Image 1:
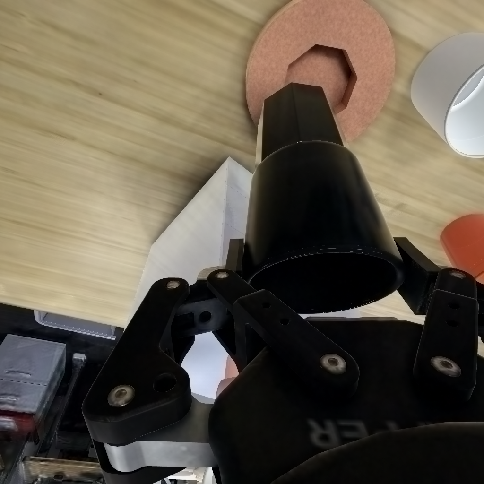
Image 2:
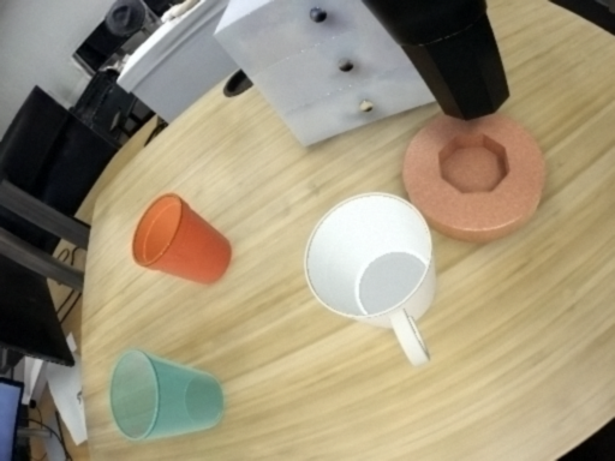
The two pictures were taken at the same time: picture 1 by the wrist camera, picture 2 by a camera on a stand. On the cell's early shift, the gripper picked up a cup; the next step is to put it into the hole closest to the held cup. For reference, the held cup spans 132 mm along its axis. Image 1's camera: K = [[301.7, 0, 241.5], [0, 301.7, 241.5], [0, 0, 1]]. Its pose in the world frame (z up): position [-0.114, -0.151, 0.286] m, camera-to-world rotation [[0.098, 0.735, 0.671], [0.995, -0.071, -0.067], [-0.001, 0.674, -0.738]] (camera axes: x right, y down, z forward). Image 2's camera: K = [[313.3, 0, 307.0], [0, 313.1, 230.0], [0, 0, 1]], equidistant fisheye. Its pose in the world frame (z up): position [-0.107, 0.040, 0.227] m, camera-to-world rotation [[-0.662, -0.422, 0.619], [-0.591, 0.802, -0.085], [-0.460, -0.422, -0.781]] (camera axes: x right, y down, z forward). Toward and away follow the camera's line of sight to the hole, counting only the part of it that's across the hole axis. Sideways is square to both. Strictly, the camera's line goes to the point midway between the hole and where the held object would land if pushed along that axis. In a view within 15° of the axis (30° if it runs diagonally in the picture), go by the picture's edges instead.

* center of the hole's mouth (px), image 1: (318, 87)
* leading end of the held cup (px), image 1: (295, 117)
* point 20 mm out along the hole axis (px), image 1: (323, 95)
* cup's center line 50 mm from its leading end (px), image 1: (302, 168)
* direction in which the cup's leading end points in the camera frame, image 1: [0.00, -0.85, 0.53]
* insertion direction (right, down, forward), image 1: [0.00, -0.67, 0.74]
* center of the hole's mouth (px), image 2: (473, 161)
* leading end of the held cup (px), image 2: (475, 97)
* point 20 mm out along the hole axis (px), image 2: (472, 145)
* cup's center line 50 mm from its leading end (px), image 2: (448, 37)
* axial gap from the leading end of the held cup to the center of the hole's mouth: 44 mm
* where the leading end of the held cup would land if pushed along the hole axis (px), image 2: (479, 137)
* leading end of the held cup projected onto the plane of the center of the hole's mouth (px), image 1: (288, 97)

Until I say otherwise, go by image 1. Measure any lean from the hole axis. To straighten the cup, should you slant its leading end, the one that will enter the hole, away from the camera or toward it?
away

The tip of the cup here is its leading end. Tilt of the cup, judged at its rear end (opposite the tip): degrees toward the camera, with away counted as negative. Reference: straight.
-13°

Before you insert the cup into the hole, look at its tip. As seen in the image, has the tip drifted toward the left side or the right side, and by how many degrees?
The right side, 9 degrees

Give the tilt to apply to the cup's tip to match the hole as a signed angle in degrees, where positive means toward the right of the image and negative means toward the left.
-9°
